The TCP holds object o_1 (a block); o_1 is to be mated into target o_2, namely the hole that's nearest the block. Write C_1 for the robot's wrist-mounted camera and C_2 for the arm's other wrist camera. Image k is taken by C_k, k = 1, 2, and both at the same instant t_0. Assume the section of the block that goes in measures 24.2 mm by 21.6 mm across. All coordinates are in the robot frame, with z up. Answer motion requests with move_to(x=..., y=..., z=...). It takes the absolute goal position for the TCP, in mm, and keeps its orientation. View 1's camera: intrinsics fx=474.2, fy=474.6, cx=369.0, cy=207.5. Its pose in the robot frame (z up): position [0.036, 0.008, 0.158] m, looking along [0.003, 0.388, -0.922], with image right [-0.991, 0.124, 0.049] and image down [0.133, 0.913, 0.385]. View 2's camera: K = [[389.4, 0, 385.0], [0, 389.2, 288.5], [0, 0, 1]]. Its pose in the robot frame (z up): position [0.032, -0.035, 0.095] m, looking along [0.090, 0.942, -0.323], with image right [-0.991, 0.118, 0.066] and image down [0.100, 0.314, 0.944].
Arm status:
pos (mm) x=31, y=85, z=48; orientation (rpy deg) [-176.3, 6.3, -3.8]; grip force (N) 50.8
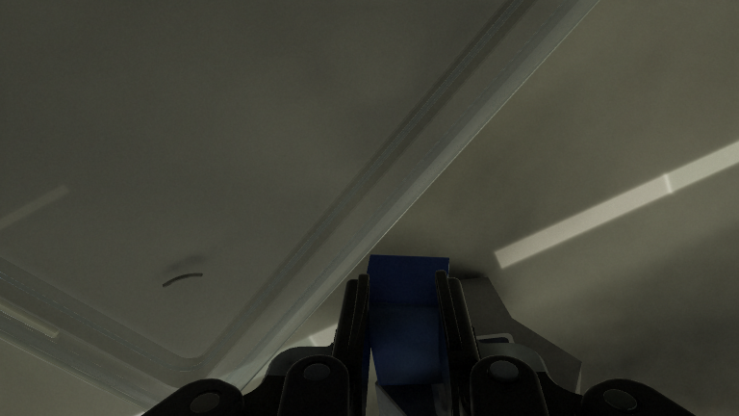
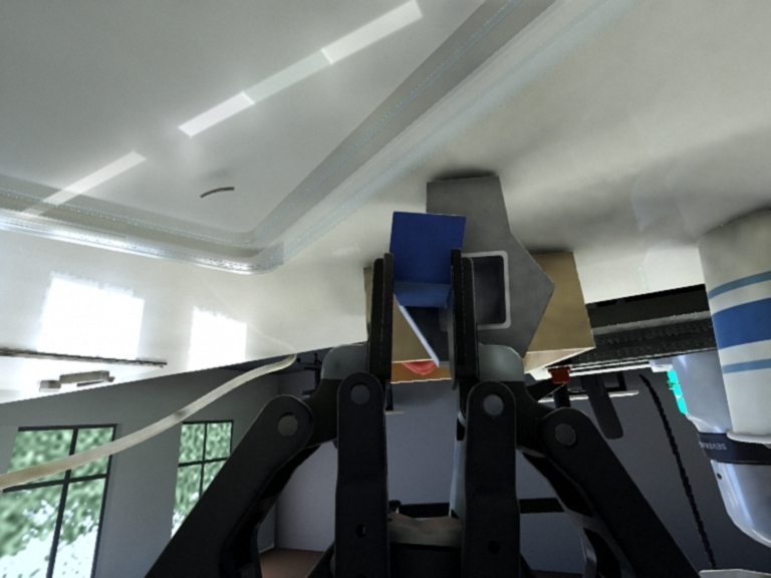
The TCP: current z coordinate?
48 mm
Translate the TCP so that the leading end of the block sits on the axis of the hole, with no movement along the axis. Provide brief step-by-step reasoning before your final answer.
Now at x=31, y=85, z=48
Move by x=-18, y=0, z=6
x: 31 - 18 = 13
y: 85 + 0 = 85
z: 48 + 6 = 54
Answer: move_to(x=13, y=85, z=54)
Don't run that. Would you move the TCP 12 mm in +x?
move_to(x=43, y=85, z=48)
